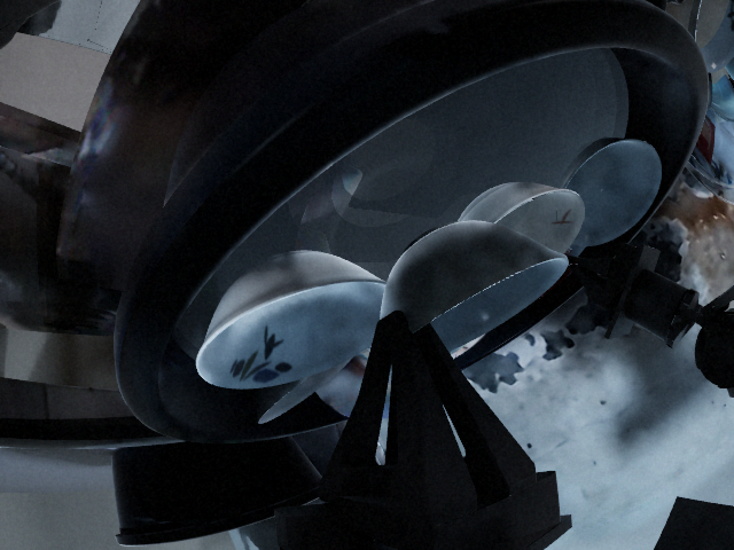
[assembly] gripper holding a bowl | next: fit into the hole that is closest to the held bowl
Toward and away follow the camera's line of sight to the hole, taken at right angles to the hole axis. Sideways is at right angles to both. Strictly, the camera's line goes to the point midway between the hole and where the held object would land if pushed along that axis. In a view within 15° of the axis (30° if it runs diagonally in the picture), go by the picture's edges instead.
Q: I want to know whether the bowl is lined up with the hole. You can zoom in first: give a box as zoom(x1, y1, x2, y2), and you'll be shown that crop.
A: zoom(160, 0, 510, 350)
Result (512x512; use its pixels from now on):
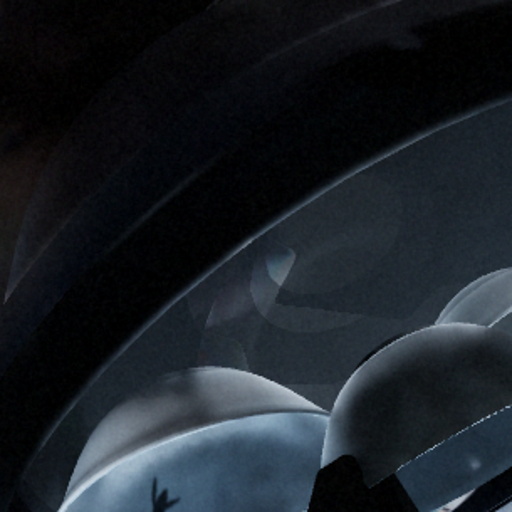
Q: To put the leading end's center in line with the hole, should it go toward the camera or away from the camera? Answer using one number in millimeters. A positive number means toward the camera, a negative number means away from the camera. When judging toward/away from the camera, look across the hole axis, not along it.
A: 8
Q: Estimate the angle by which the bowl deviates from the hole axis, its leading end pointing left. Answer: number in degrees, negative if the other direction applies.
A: -2.3
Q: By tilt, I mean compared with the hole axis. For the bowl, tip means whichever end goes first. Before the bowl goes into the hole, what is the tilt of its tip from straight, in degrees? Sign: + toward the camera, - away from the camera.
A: +1.6°
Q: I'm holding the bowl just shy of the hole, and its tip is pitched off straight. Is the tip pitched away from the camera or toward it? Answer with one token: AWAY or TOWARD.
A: TOWARD
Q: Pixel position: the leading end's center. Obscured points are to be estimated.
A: [401, 362]
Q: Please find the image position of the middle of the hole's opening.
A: [350, 260]
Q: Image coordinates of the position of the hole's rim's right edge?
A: [435, 202]
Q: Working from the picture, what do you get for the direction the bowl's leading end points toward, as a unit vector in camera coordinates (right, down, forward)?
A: [-0.38, -0.82, 0.43]
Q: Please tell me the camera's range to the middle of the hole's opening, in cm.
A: 20.3 cm
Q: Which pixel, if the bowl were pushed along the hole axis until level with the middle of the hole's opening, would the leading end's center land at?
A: [345, 278]
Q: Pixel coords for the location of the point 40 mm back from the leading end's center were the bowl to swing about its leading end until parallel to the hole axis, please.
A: [456, 450]
